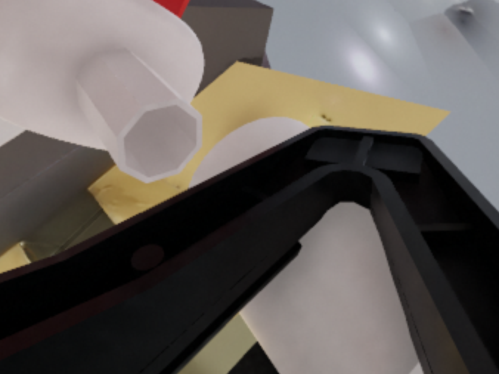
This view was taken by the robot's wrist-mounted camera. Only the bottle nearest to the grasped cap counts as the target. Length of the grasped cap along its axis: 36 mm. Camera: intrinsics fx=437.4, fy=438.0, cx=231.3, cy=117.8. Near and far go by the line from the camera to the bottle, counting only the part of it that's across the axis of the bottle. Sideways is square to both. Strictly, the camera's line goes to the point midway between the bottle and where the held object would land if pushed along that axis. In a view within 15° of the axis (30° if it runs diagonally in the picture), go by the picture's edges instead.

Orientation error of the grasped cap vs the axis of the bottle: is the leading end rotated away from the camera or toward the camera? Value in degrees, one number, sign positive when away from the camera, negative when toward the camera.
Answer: 7

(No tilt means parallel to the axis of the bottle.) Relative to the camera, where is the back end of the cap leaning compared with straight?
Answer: Toward the camera

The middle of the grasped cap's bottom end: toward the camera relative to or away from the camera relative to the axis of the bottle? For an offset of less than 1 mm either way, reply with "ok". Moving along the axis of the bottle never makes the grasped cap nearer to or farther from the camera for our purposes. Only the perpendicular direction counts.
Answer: toward

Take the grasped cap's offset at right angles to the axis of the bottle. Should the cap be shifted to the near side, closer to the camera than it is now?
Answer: No

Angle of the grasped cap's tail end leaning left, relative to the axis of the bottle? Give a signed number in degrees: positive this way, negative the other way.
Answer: 0
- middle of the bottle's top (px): (162, 142)
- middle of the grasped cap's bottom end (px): (260, 193)
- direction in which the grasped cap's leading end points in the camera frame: [-0.46, -0.37, 0.81]

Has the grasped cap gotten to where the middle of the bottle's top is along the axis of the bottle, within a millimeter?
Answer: no
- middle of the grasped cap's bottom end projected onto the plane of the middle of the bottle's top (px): (177, 109)
